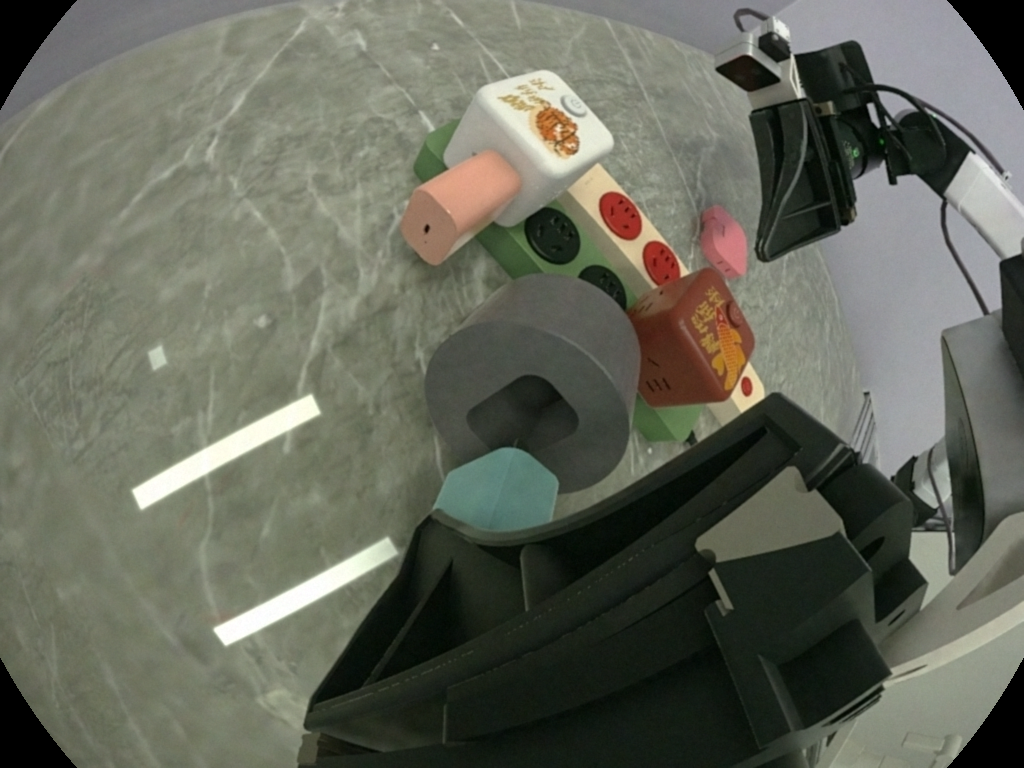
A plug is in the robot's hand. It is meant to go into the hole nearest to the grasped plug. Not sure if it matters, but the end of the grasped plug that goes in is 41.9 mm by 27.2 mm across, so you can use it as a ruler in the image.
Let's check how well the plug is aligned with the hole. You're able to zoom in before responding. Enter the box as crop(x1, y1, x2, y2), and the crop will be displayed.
crop(430, 320, 670, 560)
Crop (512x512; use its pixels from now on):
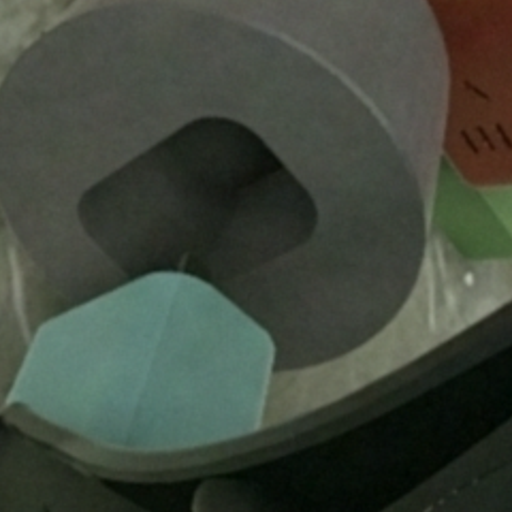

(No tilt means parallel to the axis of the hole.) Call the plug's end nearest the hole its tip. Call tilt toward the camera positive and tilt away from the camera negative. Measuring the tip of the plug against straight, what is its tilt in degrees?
+4°

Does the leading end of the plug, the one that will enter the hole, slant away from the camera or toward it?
toward

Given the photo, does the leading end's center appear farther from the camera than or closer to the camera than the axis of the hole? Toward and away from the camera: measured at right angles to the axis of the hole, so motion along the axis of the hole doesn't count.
Farther

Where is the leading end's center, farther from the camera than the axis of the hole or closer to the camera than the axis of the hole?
Farther

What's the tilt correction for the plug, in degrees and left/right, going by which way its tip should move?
7° right

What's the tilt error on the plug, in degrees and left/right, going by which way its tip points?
7° left

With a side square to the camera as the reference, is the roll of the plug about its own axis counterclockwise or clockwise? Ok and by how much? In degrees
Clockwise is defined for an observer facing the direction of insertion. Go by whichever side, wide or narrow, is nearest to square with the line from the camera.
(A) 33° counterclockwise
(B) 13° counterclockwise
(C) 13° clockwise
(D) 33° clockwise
D
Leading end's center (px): (174,272)
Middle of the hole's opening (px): (191,217)
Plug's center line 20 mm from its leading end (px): (144,361)
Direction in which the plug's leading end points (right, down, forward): [0.24, -0.64, 0.73]
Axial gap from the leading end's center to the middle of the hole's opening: 3 mm
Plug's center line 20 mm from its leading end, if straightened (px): (133,350)
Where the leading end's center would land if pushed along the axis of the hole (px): (180,260)
